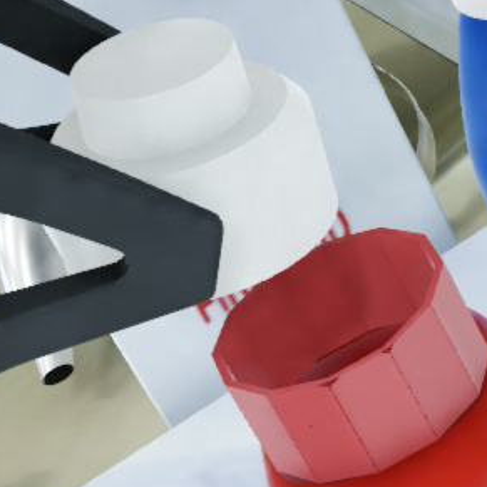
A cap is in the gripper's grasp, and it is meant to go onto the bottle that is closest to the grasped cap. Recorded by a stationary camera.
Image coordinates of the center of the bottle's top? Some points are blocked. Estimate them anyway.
(325, 308)
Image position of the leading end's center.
(200, 231)
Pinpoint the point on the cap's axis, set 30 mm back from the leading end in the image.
(155, 75)
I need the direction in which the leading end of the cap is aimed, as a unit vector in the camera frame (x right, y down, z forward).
[0.25, 0.80, 0.55]
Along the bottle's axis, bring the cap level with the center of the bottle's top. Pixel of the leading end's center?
(227, 277)
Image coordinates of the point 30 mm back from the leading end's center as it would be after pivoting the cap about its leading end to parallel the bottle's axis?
(117, 89)
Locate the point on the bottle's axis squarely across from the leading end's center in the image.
(298, 260)
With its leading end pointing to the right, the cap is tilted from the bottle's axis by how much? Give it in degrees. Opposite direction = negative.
-12
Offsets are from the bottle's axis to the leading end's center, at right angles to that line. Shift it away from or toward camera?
Toward
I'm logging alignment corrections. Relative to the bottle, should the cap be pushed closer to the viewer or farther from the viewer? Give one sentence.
It should be pushed closer to the viewer.
